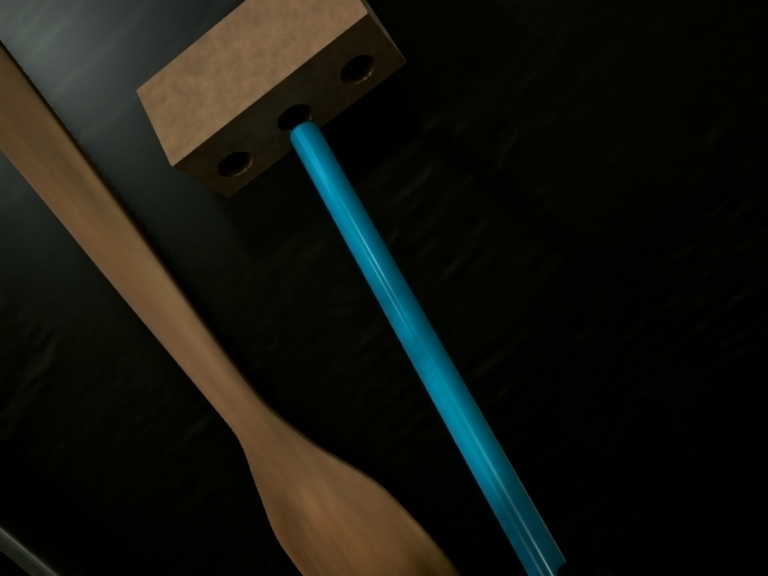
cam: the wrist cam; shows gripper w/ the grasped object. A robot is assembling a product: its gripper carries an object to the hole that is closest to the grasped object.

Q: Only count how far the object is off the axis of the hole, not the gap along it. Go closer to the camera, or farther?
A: Closer.
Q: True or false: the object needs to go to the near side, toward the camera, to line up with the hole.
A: True
